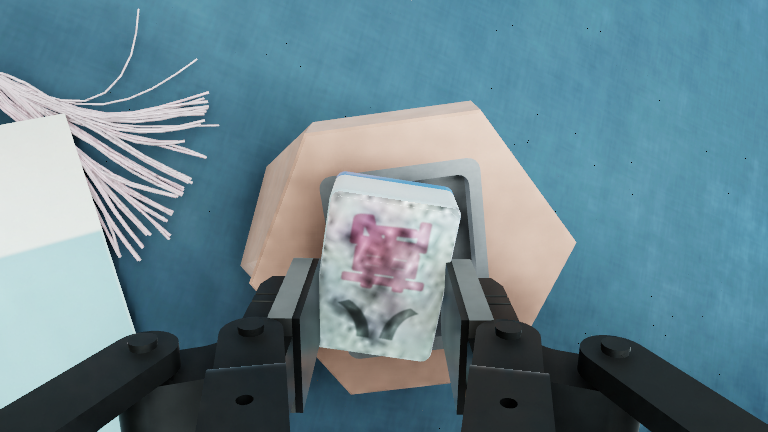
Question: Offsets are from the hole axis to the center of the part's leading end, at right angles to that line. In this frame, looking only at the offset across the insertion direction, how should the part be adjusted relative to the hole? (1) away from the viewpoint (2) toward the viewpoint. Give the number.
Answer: 1
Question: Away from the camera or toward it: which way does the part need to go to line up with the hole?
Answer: away
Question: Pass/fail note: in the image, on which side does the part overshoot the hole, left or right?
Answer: Left
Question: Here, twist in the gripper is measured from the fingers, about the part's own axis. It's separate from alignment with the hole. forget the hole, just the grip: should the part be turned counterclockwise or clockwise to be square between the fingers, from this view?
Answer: counterclockwise
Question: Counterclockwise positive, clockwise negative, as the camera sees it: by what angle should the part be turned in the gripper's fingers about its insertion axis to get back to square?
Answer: 9°
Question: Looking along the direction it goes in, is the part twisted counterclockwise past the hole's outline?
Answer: No.
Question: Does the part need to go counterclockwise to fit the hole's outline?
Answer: Yes
